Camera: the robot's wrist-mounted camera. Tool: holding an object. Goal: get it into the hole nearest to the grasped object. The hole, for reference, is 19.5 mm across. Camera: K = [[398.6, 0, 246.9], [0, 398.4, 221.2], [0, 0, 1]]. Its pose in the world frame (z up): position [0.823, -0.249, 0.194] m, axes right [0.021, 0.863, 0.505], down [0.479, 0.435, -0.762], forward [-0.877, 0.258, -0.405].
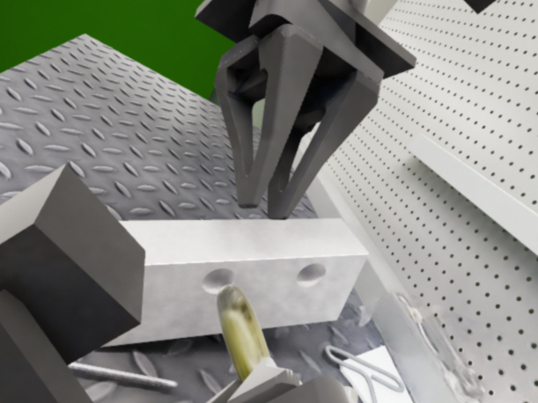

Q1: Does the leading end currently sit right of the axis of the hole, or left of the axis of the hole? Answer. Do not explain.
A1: right

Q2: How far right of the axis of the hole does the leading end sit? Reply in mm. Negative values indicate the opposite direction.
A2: 2.8

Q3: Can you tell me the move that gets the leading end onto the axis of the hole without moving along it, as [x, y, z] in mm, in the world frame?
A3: [-0.5, 1.4, -5.7]

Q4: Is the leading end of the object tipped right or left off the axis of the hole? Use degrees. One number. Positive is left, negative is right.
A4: 0

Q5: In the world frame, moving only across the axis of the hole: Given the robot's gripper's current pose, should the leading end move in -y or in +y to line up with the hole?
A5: +y

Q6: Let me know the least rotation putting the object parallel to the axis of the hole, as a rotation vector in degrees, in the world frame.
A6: [2, -6, -6]

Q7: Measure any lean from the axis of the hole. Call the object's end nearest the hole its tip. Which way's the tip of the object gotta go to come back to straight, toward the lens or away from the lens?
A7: Away

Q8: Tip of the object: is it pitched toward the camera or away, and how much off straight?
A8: Toward, 9°

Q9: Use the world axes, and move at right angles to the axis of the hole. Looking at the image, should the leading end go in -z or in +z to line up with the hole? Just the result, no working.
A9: -z

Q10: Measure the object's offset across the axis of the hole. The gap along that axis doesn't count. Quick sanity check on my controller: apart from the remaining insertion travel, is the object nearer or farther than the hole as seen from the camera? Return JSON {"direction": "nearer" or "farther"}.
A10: {"direction": "nearer"}

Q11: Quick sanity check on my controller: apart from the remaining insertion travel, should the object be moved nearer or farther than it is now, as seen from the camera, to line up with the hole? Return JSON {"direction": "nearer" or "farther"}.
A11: {"direction": "farther"}

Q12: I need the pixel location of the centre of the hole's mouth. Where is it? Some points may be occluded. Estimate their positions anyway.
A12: (219, 281)

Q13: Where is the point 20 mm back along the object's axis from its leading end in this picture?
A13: (238, 322)

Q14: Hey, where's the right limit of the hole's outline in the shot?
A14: (235, 275)

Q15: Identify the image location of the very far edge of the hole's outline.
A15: (222, 292)

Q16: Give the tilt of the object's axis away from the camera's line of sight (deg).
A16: 58

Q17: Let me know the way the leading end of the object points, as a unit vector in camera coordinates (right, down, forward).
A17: [-0.32, -0.70, 0.64]

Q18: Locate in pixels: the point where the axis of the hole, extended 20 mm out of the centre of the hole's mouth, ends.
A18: (228, 308)

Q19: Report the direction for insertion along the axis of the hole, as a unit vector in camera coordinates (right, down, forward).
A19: [-0.29, -0.59, 0.75]

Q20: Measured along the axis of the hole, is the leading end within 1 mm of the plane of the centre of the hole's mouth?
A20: no

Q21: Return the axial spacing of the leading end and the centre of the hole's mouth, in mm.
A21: 12.6

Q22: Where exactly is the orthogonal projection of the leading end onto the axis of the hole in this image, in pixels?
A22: (224, 297)

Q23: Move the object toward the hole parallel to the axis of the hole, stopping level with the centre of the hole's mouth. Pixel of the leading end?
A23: (221, 273)

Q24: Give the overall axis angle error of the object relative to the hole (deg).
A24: 9
